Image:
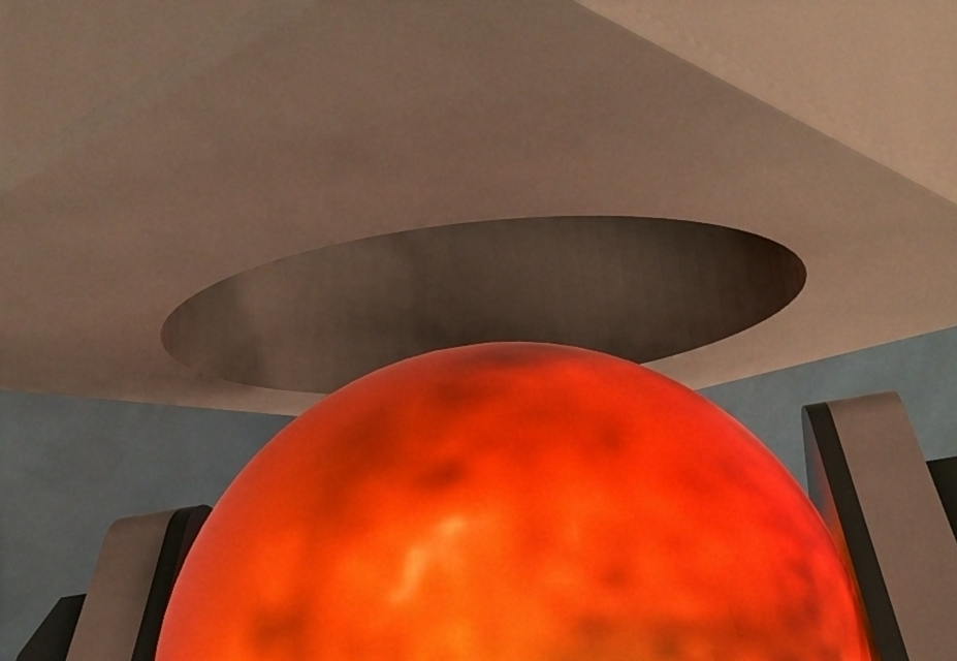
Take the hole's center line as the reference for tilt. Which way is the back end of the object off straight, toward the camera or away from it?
Away from the camera, by 13°.
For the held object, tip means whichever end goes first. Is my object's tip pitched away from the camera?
No.
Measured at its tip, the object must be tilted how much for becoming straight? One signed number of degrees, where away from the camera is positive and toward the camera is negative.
+13°
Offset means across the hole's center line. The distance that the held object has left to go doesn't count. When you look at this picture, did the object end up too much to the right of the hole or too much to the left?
left
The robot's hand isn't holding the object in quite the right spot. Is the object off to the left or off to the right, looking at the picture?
It's off to the left.
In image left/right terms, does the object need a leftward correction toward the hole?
No
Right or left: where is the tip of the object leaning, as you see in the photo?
left
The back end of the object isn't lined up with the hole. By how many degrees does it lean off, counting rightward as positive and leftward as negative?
+3°
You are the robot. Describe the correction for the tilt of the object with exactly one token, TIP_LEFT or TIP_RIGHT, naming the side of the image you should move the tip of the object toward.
TIP_RIGHT
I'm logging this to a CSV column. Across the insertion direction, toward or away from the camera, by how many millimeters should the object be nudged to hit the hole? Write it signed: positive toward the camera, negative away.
-13.9
